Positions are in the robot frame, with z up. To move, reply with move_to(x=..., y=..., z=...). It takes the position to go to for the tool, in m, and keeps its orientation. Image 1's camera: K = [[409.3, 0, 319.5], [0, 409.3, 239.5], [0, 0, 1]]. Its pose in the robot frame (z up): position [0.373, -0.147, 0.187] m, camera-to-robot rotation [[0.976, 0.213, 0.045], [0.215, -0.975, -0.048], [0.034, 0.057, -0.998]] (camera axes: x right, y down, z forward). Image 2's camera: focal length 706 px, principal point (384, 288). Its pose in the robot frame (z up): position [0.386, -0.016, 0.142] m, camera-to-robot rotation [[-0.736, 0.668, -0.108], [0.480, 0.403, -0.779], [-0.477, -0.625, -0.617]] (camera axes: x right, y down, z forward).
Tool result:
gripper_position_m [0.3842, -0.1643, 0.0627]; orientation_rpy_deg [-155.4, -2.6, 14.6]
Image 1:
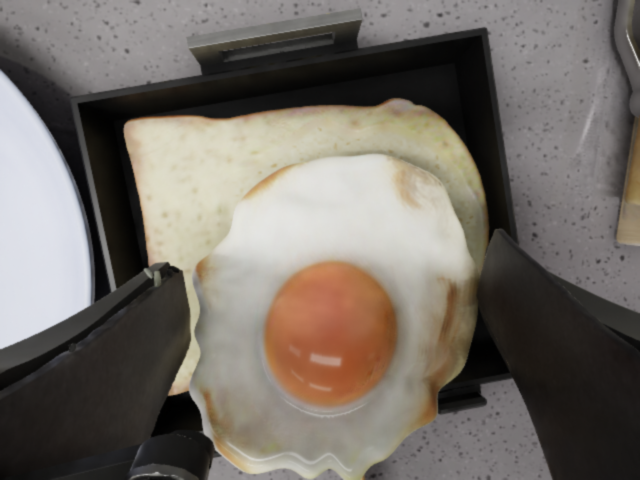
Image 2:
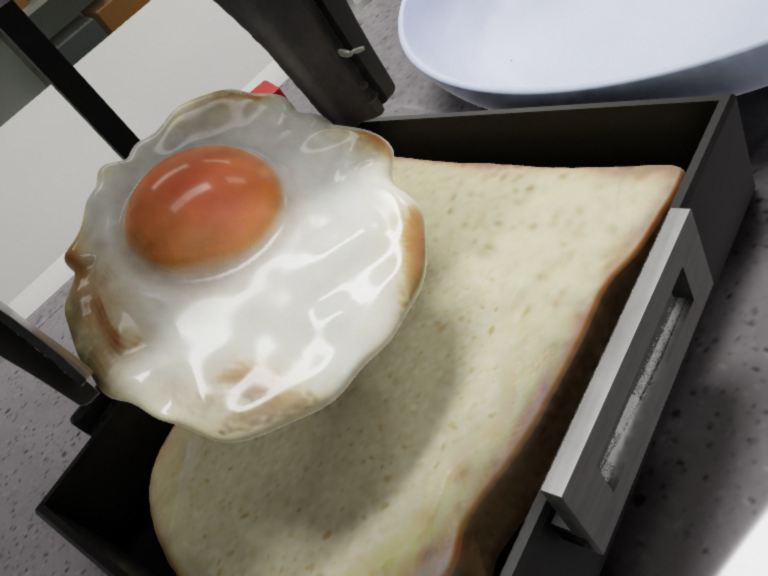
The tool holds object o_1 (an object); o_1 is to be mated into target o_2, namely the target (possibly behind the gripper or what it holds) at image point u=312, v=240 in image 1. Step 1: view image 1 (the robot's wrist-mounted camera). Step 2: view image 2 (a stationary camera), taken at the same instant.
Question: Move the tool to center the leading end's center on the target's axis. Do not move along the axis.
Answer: move_to(x=0.3740, y=-0.1480, z=0.0627)
